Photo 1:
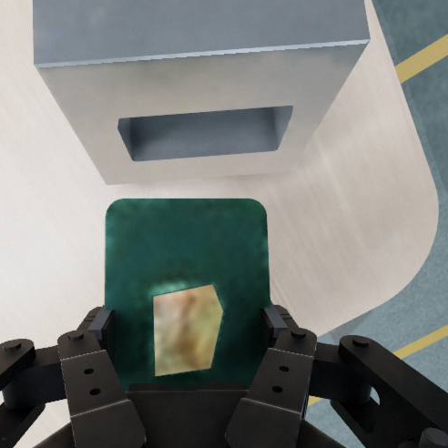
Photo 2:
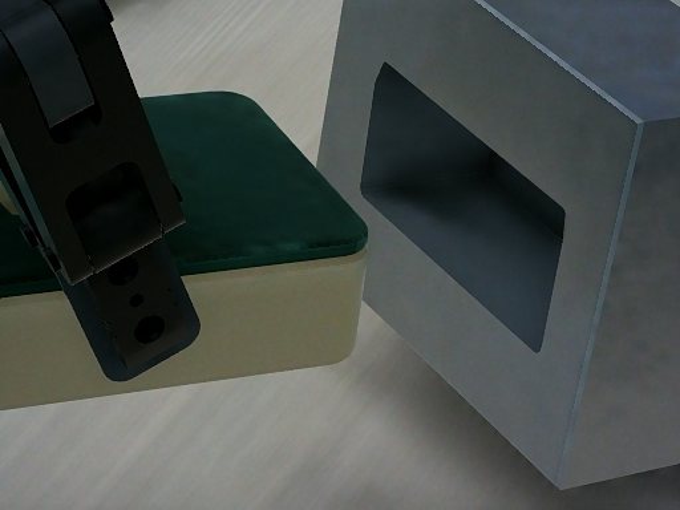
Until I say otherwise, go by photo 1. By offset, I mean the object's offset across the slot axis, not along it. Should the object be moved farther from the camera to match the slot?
No
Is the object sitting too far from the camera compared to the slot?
Yes
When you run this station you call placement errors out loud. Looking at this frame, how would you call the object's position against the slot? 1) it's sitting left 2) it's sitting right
1
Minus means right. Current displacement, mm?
11.8 mm
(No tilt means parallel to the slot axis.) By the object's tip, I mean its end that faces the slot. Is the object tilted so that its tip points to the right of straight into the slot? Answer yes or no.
yes
